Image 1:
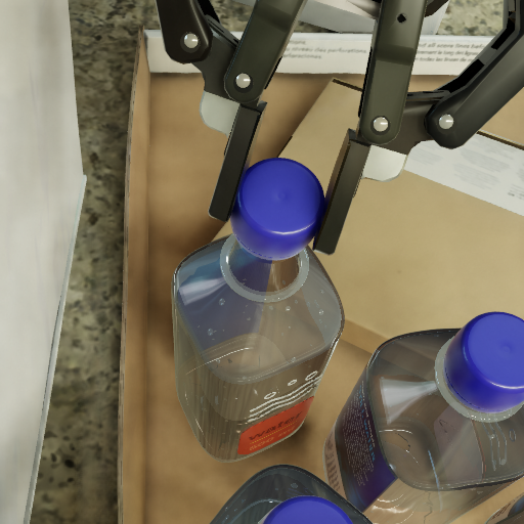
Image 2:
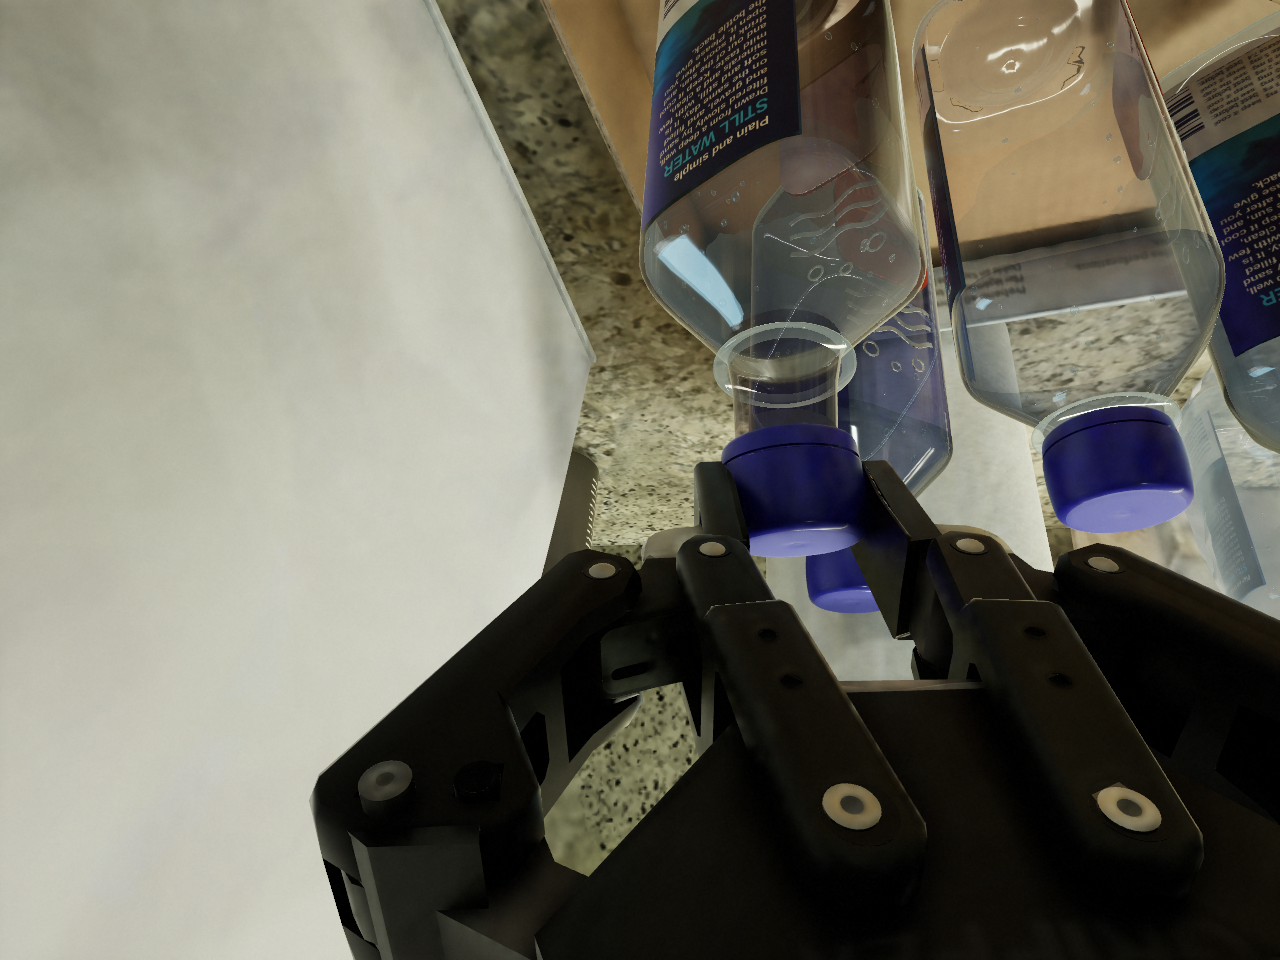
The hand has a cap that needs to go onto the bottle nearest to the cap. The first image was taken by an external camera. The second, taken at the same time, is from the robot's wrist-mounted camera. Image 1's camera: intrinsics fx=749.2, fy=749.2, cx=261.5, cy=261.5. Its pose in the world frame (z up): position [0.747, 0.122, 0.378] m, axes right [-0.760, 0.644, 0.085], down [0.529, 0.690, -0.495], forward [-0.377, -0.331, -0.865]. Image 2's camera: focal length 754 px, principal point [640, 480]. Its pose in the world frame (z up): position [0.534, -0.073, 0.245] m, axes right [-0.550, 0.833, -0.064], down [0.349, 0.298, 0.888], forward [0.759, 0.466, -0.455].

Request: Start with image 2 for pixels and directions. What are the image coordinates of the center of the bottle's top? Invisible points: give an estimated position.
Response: [785, 436]

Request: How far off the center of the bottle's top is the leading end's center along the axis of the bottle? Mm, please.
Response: 4 mm

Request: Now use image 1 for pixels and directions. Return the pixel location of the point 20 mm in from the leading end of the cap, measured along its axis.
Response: [280, 197]

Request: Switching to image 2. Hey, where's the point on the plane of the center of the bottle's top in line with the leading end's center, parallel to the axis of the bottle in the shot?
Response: [786, 429]

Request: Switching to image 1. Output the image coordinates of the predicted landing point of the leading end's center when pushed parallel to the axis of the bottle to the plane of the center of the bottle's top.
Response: [271, 228]

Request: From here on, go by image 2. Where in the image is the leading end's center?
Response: [787, 447]

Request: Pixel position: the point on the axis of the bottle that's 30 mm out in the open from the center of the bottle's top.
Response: [789, 560]

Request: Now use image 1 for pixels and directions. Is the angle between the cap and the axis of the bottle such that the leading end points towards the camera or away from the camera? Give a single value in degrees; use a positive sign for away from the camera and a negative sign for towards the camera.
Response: 10

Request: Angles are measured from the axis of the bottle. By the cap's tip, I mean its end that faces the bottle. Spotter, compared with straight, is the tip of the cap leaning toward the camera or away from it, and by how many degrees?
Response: Away from the camera, 10°

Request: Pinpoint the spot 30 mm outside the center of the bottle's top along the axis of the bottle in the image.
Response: [278, 184]

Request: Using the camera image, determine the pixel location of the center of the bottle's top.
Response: [269, 235]

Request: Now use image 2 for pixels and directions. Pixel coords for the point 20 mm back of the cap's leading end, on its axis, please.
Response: [795, 536]

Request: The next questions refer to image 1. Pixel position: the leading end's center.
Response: [272, 221]

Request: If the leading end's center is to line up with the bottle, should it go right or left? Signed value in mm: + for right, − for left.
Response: 0

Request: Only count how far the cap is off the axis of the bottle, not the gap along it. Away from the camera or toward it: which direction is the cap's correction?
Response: Toward the camera.

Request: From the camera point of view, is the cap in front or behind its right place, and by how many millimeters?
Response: Behind, 3 mm
